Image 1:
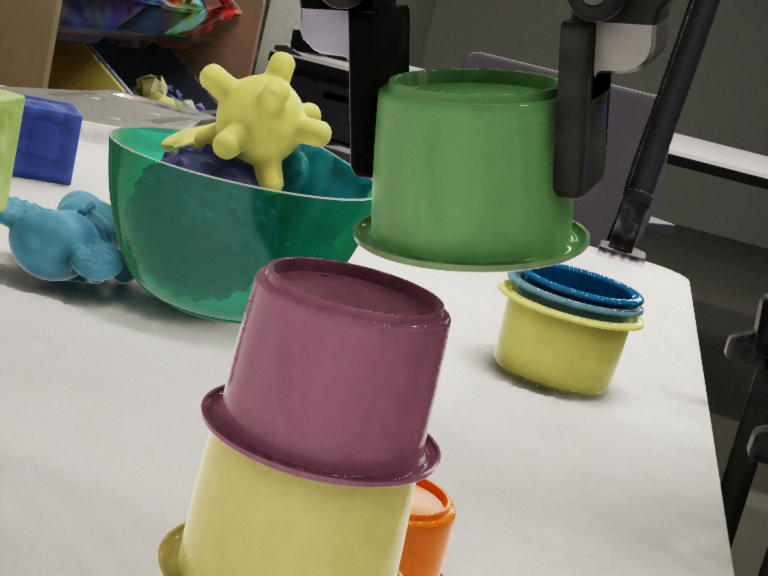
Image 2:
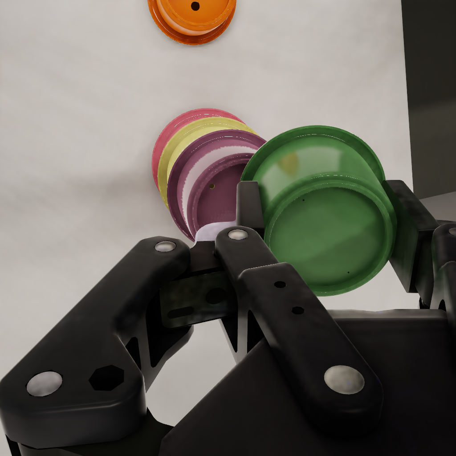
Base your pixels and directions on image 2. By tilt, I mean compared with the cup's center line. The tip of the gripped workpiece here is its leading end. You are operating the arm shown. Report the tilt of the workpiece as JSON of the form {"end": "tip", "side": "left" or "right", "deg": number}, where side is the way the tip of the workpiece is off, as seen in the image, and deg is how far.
{"end": "tip", "side": "right", "deg": 10}

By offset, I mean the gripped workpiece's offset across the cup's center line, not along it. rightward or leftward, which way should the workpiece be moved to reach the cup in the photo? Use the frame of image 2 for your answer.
leftward

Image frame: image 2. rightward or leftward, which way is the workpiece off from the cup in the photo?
rightward

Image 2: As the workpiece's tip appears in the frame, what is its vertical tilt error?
Tip tilted up

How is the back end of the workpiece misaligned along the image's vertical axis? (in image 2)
Tilted down

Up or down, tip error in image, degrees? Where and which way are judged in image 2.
Up 9°

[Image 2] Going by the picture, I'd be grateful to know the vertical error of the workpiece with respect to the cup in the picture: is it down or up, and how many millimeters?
Up, 9.6 mm

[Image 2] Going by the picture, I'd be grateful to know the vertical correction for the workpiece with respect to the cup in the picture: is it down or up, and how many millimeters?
Down, 9.6 mm
